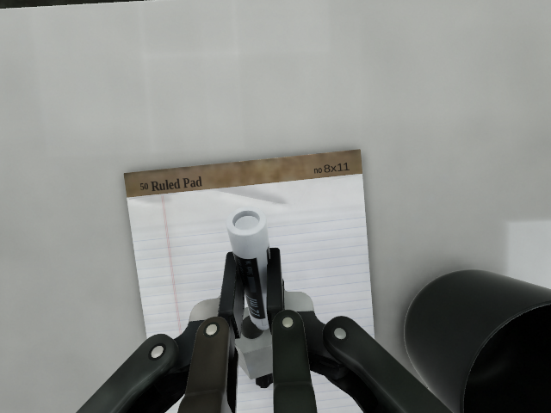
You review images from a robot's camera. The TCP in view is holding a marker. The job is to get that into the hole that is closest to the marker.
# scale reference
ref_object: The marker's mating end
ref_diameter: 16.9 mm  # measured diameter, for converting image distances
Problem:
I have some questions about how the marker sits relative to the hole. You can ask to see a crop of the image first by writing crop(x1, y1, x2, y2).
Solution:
crop(210, 250, 340, 380)
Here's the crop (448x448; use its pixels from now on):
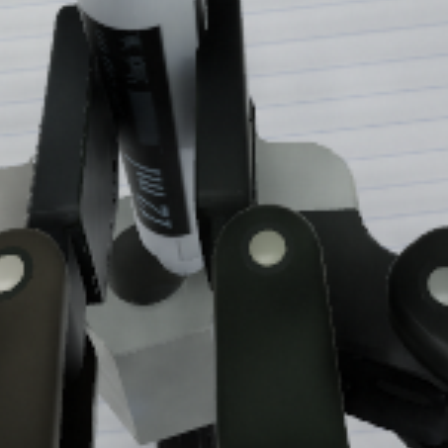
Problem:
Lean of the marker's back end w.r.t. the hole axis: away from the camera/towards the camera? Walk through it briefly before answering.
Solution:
If it were straight, the marker would be seen about 30° from end-on
It's seen about 23° from end-on
Its back end leans 30 - 23 = 7° towards the camera, so its leading end points away from the camera
So: Towards
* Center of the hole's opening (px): (147, 261)
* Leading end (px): (184, 244)
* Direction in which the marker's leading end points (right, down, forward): [0.04, 0.74, 0.67]
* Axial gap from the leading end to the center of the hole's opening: 3.5 mm
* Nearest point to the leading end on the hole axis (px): (145, 252)
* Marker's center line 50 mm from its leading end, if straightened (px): (158, 86)
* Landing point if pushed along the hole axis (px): (186, 253)
